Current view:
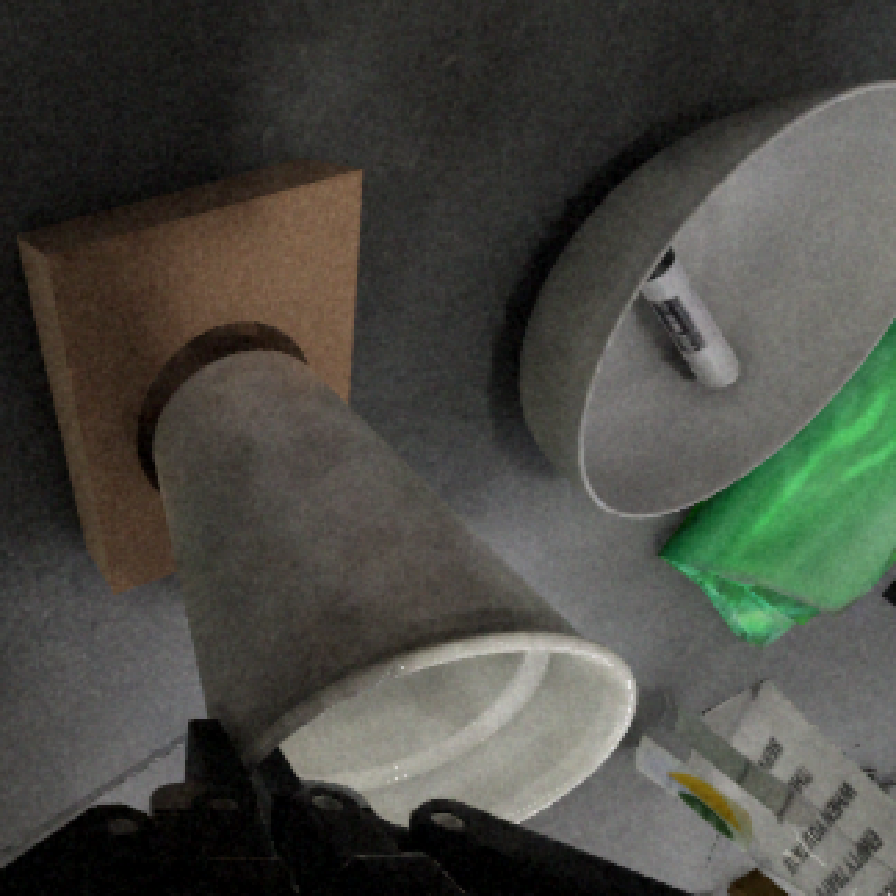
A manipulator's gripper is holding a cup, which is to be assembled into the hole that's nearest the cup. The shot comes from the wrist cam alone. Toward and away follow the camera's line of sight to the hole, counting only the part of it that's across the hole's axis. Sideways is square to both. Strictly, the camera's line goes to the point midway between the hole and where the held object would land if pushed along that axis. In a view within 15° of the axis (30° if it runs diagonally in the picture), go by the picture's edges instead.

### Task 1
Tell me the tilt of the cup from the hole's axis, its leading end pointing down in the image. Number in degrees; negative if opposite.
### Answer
-13
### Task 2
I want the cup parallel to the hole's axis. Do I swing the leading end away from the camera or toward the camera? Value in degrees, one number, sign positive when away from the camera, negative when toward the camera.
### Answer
-3
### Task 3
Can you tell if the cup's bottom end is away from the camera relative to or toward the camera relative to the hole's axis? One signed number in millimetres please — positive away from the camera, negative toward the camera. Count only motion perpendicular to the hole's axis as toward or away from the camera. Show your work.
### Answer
Leading end at (239, 433), hole at (227, 422)
Gap along the axis ≈ 10.7 mm
Pushed straight in, it lands at (226, 422)
Its miss has a component of 0.9 px toward the camera
Scale that way ≈ 2.13 px/mm
Offset = 0.9 / 2.13 = 0.4 mm
So: -0.4
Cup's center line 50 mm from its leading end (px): (282, 515)
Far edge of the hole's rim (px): (283, 468)
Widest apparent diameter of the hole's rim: 203 px
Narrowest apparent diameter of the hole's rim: 157 px
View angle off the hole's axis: 36°
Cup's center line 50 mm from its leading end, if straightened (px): (314, 494)
